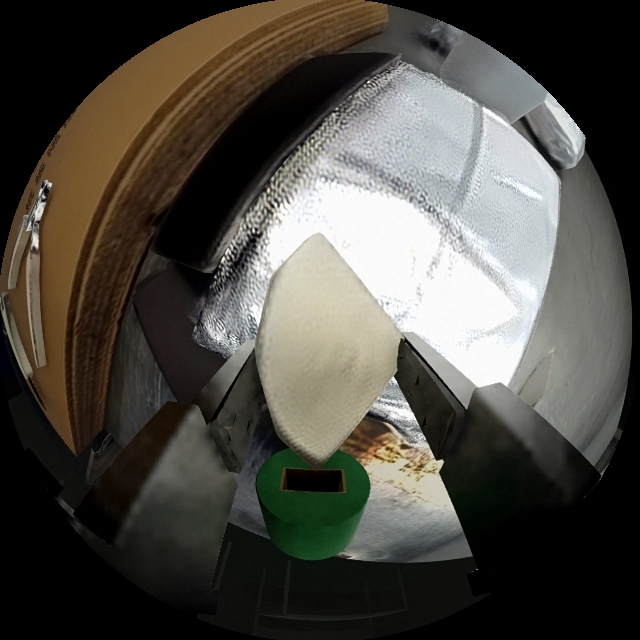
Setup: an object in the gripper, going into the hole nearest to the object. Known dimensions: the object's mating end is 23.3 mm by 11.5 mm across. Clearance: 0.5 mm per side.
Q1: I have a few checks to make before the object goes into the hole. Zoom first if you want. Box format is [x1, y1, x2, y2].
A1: [130, 240, 460, 570]
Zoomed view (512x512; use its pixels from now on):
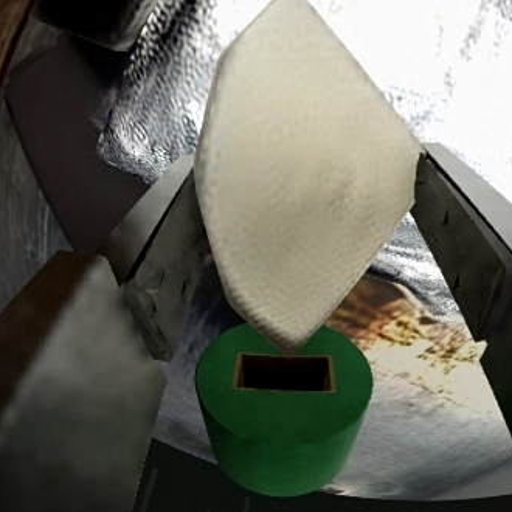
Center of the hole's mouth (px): (284, 372)
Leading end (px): (283, 341)
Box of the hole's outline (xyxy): [236, 354, 331, 390]
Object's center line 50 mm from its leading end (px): (289, 144)
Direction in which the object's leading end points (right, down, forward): [-0.04, 0.98, 0.18]
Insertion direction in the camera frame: [-0.04, 0.98, 0.19]
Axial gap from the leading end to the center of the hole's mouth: 13.4 mm
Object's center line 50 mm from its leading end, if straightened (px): (290, 145)
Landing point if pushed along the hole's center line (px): (282, 373)
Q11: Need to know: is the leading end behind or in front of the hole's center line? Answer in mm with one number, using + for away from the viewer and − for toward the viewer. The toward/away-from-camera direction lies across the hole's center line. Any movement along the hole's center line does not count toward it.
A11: -0.2
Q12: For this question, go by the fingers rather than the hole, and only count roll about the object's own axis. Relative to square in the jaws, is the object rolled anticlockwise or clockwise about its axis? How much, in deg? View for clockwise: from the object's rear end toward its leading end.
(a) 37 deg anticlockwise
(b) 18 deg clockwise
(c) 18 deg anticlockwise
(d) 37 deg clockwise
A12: c
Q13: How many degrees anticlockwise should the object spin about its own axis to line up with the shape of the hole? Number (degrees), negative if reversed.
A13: -18
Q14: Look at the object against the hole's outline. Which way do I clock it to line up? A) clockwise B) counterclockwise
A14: A
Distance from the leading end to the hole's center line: 0.5 mm
